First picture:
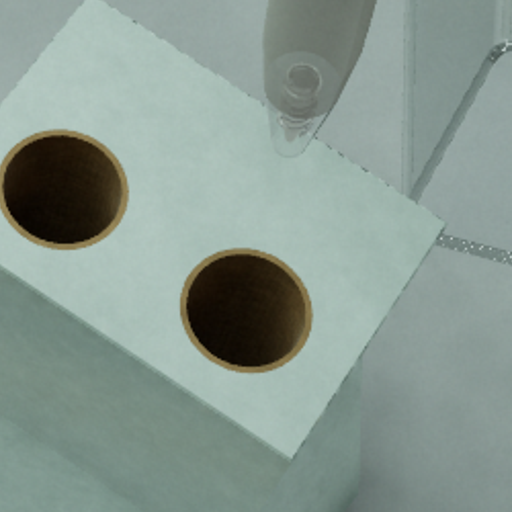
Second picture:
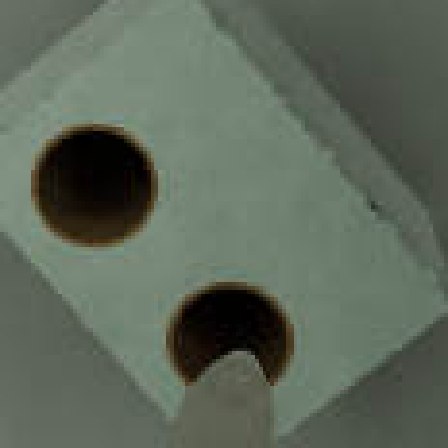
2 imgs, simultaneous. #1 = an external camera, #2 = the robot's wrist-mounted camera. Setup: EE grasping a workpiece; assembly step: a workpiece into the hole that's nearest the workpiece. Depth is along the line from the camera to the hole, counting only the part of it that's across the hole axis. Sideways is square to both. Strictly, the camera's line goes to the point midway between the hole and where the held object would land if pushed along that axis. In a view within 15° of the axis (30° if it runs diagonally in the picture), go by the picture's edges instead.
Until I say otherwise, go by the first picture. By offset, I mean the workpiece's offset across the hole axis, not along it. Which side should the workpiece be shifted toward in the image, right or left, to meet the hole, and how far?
Right, 4 mm

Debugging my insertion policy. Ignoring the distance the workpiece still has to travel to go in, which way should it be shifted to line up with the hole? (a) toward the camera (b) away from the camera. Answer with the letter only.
a

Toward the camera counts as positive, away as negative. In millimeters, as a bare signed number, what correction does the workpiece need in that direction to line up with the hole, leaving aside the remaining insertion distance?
6

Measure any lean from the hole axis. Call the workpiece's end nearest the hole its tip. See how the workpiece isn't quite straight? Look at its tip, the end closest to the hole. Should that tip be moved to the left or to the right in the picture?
Left

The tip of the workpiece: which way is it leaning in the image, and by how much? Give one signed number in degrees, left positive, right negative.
-5.8°
